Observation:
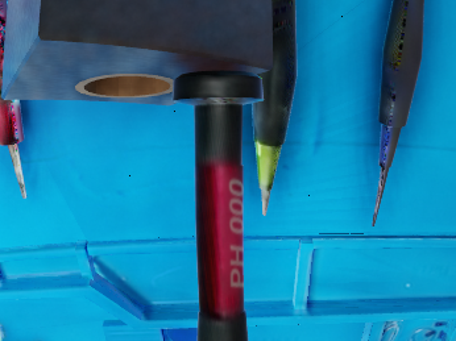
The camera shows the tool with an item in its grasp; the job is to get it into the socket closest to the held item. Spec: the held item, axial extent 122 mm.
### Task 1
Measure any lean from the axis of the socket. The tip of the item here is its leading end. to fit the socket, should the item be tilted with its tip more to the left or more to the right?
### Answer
right
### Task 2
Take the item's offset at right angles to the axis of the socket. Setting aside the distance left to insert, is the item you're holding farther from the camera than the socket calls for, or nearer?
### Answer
Nearer
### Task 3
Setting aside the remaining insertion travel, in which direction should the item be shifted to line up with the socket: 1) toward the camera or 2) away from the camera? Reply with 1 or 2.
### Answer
2
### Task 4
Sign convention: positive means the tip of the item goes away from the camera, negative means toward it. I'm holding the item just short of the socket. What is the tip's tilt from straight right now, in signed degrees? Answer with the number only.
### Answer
-9
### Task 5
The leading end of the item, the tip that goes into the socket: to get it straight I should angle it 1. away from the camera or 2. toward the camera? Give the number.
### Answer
1
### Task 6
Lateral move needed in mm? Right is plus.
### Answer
-15.9 mm
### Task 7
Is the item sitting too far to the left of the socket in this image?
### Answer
No
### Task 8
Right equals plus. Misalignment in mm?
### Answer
15.9 mm
